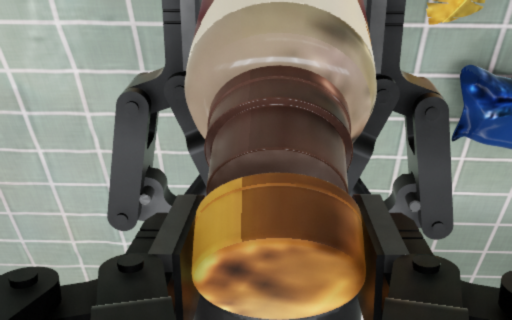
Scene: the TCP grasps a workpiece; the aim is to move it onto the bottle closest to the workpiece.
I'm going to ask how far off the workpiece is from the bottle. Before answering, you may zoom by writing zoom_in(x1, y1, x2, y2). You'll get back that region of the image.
zoom_in(170, 80, 410, 320)
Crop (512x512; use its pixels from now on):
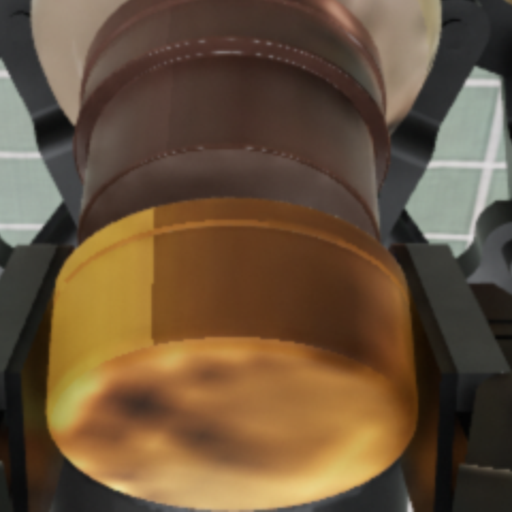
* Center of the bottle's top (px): (227, 254)
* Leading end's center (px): (230, 304)
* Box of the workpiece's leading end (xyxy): [54, 196, 407, 392]
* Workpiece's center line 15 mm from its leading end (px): (231, 424)
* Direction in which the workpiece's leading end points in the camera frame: [0.02, -0.77, 0.63]
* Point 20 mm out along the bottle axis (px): (225, 402)
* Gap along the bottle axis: 4.8 mm
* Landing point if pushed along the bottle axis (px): (230, 272)
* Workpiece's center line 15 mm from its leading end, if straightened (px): (228, 417)
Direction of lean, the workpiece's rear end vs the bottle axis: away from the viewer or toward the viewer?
Away
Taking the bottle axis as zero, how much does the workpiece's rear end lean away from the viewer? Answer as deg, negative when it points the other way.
5.0
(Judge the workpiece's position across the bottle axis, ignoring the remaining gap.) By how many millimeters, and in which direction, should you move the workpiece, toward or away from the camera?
3.2 mm toward the camera
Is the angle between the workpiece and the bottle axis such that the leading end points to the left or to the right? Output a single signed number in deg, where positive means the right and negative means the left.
-1.1
